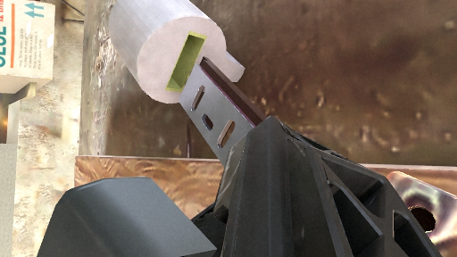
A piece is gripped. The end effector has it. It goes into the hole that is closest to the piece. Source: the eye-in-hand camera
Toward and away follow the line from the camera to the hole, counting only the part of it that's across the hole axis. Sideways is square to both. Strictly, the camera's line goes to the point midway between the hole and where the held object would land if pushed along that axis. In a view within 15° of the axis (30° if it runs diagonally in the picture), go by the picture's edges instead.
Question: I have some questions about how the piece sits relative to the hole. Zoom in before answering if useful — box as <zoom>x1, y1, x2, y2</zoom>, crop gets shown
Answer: <zoom>70, 0, 270, 200</zoom>
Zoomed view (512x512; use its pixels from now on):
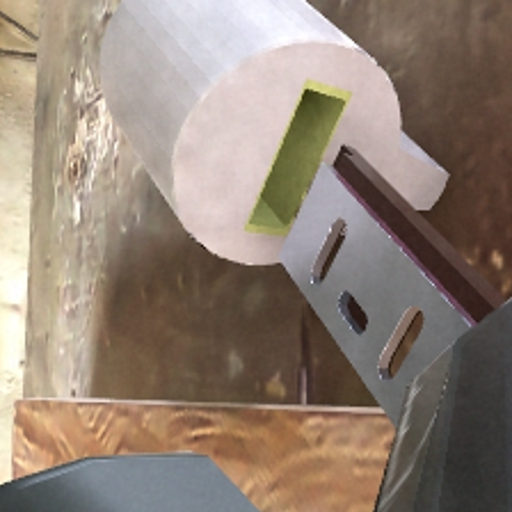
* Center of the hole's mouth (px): (295,163)
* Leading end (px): (314,203)
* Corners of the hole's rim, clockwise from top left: (305,88), (346,100), (287,229), (246,223)
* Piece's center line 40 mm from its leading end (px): (427,340)
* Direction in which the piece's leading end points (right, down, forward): [-0.47, -0.58, 0.67]
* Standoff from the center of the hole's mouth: 10.4 mm
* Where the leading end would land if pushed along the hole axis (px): (288,172)
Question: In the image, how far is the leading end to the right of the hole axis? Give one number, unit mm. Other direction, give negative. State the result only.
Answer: -2.1
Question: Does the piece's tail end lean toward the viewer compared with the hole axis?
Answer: Yes
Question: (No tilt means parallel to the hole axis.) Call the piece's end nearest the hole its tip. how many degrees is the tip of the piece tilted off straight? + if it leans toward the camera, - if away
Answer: -8°
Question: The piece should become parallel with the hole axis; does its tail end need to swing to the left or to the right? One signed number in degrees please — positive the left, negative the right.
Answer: -1
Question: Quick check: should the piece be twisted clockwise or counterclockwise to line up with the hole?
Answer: counterclockwise
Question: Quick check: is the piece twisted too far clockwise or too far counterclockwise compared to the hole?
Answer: clockwise
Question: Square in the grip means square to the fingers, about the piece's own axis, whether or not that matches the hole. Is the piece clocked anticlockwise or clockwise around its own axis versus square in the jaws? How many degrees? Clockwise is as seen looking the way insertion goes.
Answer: Anticlockwise, 1°
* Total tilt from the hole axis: 8°
